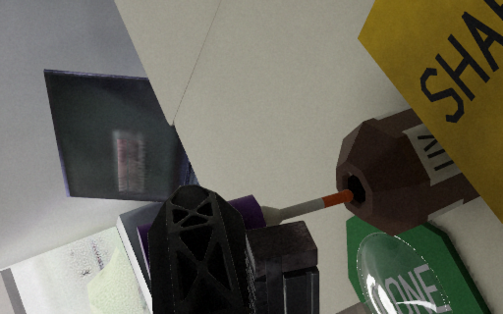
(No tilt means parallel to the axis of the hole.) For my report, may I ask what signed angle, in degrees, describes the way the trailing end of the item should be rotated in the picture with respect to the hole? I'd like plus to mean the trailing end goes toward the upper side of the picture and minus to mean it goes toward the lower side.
-6.3°

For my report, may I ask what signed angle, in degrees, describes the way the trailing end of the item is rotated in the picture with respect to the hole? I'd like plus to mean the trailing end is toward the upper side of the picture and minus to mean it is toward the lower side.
+6.3°

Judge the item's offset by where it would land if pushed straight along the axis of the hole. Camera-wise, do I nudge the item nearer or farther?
farther

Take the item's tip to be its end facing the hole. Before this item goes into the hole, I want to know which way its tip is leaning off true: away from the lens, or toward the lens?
Toward the lens

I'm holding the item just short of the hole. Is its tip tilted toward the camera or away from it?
Toward the camera.

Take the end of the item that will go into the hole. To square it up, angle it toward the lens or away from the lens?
Away from the lens
